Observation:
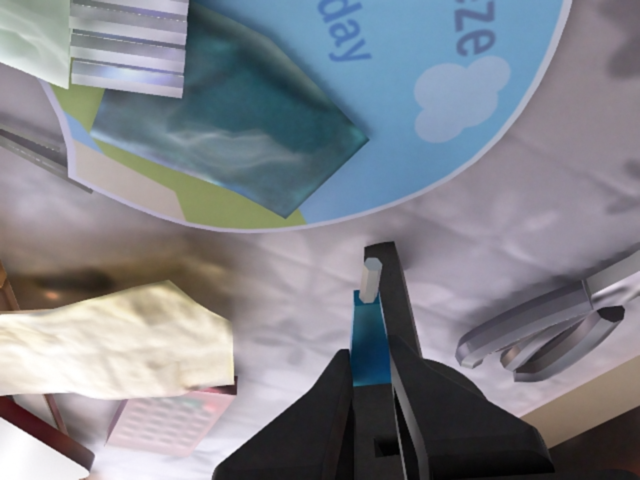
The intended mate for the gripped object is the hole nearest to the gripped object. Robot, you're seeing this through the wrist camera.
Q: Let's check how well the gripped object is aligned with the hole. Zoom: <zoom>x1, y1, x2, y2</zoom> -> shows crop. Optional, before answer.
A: <zoom>250, 250, 480, 480</zoom>
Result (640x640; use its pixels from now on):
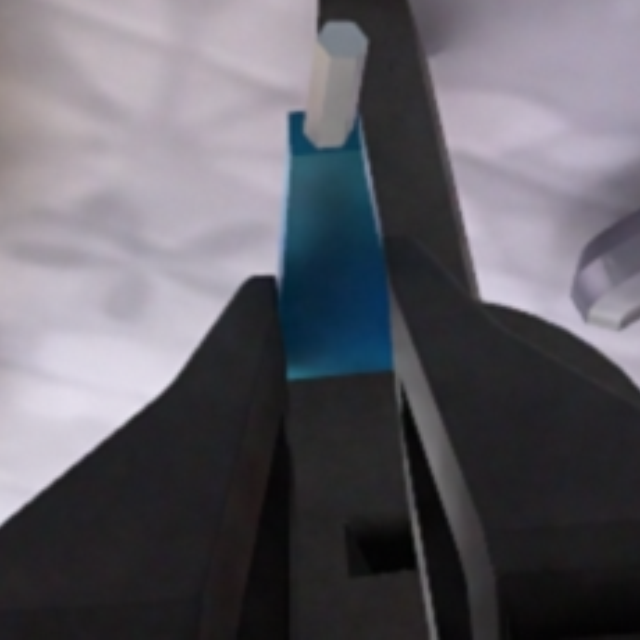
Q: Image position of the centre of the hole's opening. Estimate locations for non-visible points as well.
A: (414, 537)
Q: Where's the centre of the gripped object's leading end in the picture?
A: (337, 357)
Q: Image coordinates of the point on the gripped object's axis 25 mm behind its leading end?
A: (333, 223)
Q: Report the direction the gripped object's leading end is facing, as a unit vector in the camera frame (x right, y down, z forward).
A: [0.08, 0.66, 0.74]
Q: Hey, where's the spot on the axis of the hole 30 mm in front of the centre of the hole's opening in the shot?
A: (358, 413)
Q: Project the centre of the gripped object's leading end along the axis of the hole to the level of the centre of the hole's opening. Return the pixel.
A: (389, 471)
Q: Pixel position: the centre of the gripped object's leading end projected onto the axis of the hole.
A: (364, 427)
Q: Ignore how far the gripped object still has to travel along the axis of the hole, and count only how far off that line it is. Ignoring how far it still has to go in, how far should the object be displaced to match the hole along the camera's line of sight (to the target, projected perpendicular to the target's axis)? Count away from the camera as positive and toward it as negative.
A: -8.7 mm
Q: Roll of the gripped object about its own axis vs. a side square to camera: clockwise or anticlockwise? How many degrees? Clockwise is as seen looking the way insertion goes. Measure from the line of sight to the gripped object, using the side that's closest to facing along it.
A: 1° anticlockwise
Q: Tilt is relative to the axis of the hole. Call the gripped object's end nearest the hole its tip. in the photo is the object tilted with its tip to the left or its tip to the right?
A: left
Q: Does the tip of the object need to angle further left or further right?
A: Further right
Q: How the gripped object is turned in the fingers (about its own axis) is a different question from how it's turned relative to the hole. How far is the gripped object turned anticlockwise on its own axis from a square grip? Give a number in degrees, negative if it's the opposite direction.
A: -1
